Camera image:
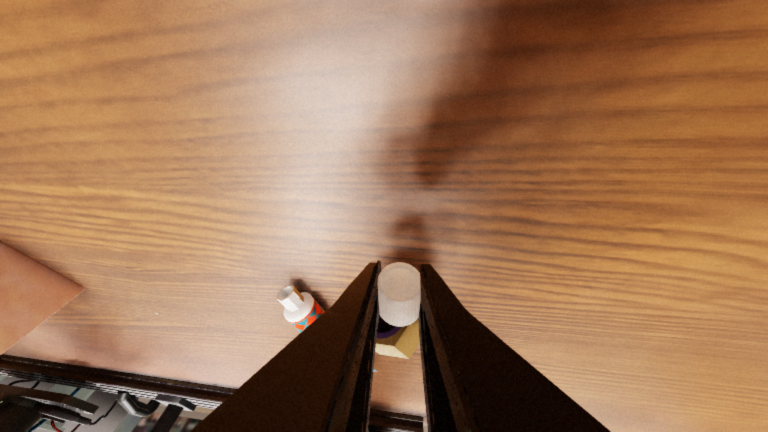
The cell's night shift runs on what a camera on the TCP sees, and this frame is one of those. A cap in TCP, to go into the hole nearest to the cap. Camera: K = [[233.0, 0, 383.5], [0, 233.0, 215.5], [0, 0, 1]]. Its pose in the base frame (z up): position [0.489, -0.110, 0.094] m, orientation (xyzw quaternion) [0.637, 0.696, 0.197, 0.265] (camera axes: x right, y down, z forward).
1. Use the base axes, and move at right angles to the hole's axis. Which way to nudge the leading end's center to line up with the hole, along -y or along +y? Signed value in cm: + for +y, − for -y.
-1.1
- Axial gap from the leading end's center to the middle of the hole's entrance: 1.5 cm
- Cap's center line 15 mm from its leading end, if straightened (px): [388, 288]
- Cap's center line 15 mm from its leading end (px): [399, 284]
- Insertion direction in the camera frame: [0.30, 0.63, 0.72]
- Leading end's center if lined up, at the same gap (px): [371, 299]
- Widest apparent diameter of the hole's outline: 42 px
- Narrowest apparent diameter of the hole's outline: 37 px
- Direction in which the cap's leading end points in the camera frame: [0.03, 0.72, 0.69]
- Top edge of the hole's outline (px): [382, 291]
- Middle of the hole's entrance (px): [382, 311]
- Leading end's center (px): [399, 303]
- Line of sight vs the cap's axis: 26°
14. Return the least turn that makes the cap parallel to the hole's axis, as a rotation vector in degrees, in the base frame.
[1, 7, 15]
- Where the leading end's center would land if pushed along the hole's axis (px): [407, 316]
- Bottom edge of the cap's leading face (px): [400, 327]
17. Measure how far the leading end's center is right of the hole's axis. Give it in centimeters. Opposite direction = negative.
1.2
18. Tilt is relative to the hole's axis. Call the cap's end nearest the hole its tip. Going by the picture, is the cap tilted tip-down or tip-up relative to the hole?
tip-down
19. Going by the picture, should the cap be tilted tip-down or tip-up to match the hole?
tip-up
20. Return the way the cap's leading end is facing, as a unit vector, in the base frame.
[0.99, 0.06, -0.10]
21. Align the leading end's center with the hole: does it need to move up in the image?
Yes
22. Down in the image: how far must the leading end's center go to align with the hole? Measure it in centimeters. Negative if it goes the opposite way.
-0.3
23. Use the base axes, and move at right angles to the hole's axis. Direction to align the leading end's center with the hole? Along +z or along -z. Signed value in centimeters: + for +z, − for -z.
-0.3
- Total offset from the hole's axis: 1.2 cm
